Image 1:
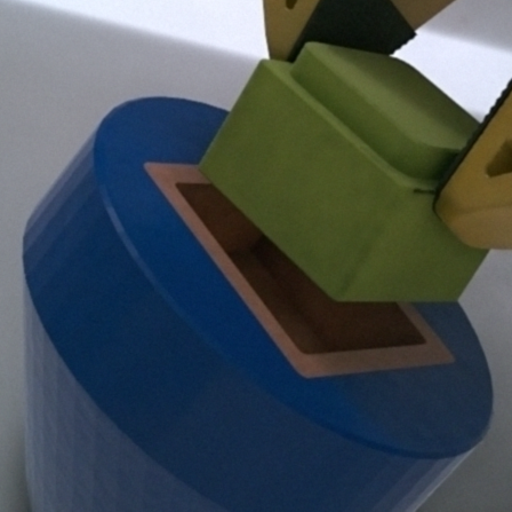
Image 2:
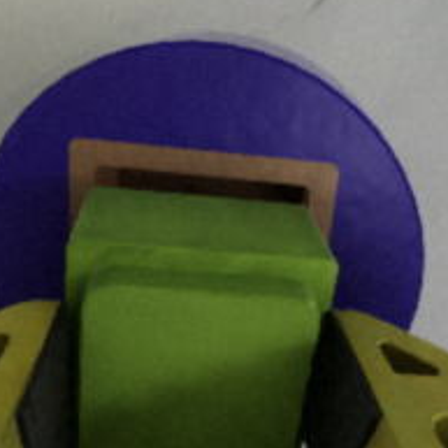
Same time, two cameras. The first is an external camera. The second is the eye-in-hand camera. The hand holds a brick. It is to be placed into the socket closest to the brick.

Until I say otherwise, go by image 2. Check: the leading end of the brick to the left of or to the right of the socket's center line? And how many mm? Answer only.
0 mm
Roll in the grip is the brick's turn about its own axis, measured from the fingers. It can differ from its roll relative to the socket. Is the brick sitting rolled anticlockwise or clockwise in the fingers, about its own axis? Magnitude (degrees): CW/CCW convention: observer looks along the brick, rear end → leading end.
clockwise, 1.2 degrees
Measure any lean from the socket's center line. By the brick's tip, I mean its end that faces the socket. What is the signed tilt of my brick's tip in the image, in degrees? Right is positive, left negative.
-9.3°
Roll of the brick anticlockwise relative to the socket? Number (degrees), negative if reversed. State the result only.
-2.6
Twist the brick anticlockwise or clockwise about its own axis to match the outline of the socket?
anticlockwise
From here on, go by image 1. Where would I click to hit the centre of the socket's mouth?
(303, 265)
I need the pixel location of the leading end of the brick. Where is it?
(328, 235)
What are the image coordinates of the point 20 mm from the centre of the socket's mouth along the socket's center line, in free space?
(385, 169)
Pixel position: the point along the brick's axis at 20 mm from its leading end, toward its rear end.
(397, 123)
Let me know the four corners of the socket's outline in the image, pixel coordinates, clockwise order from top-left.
(171, 182), (304, 186), (429, 344), (302, 355)
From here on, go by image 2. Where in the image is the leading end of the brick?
(190, 292)
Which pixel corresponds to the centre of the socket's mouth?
(195, 273)
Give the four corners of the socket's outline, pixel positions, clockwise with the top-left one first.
(94, 164), (310, 186), (286, 371), (94, 350)
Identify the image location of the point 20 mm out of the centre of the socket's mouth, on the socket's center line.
(174, 340)
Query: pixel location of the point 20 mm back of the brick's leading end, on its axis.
(193, 371)
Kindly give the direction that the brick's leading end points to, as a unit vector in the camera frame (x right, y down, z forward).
[-0.10, -0.36, 0.93]
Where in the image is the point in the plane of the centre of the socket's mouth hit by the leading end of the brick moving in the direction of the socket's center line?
(196, 274)
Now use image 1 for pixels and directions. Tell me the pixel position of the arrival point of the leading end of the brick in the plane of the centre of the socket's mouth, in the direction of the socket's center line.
(304, 264)
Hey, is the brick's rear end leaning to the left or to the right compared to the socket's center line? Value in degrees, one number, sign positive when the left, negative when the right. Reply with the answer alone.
8.4
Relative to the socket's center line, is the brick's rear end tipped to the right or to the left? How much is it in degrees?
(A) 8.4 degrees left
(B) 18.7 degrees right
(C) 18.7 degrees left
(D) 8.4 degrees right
A
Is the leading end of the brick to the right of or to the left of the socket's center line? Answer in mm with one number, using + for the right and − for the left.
0
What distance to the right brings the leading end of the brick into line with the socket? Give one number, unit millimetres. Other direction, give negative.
0
